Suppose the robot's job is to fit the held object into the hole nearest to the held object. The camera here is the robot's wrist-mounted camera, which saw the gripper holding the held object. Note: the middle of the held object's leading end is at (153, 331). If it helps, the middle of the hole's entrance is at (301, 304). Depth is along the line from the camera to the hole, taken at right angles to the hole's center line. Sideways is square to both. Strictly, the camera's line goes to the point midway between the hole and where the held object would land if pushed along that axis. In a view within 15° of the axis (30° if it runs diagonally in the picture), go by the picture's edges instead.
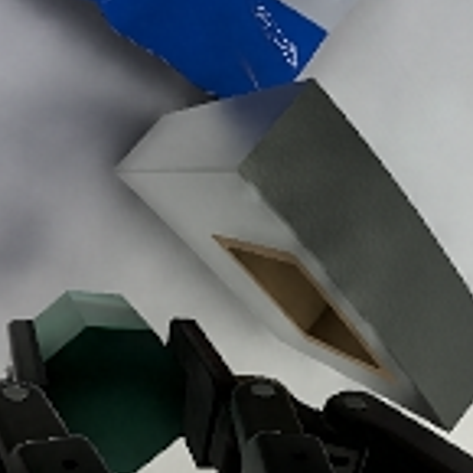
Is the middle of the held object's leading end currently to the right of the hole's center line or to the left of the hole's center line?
left

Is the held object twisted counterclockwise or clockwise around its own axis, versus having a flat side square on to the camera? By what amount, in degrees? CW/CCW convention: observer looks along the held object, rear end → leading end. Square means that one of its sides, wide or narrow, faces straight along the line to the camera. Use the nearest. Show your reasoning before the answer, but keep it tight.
Across its leading end, its midline runs from (132, 305) to (174, 357)
Square to the camera, that would run from (130, 304) to (176, 359)
So it's rolled about 21° clockwise
=> 21° clockwise

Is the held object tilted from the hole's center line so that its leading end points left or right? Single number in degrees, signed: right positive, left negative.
+8

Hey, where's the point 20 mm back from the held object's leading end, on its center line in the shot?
(93, 381)

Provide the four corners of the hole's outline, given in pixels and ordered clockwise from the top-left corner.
(224, 245), (295, 264), (383, 371), (305, 334)

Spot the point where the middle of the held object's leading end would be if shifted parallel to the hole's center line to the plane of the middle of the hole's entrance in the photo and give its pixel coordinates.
(244, 229)
